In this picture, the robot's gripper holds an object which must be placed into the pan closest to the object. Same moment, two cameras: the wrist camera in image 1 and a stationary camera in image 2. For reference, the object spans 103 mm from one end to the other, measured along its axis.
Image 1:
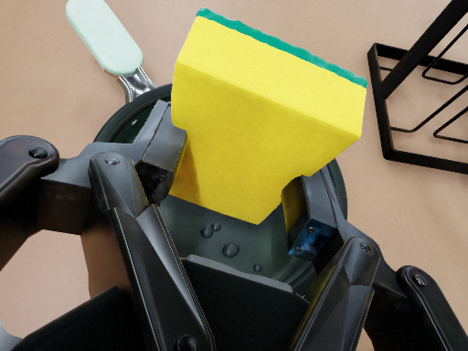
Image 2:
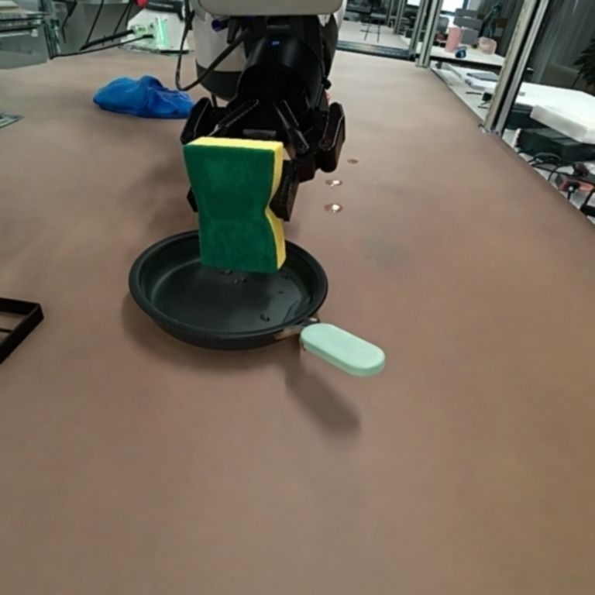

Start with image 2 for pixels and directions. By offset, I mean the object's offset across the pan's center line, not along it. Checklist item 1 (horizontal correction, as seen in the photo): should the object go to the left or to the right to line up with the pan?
Left
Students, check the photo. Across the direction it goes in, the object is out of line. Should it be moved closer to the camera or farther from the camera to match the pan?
Closer
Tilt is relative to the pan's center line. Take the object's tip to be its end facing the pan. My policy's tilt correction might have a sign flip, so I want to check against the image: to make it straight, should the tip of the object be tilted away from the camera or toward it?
The tip should be tilted away from the camera.
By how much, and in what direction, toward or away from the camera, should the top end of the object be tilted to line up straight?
3° toward the camera
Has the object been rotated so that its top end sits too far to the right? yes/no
no
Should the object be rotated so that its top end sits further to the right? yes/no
yes
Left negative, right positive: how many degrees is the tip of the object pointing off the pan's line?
6°
